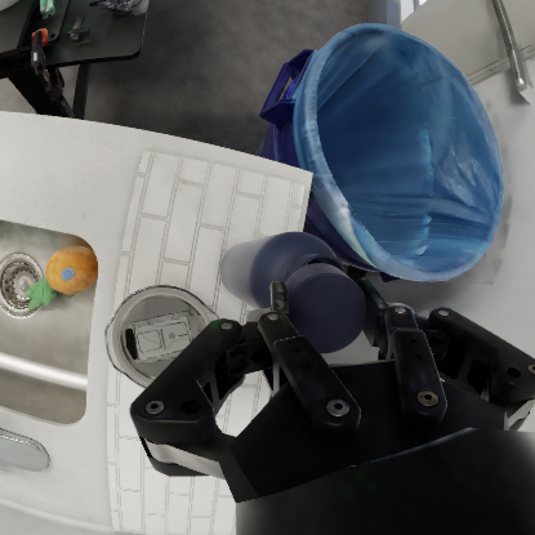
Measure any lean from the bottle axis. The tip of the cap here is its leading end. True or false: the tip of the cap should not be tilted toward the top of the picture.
True

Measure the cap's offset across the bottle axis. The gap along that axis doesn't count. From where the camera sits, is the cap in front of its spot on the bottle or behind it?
in front

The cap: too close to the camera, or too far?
Too close

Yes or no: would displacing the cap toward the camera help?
No

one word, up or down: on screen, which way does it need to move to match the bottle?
up

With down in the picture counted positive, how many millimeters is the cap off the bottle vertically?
10 mm

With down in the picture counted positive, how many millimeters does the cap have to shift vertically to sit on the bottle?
-10 mm

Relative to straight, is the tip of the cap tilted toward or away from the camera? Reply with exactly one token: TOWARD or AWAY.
AWAY

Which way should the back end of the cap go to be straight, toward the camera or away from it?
Away from the camera, by 12.8°.

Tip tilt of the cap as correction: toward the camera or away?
As correction, the tip should be tilted 12.8° toward the camera.
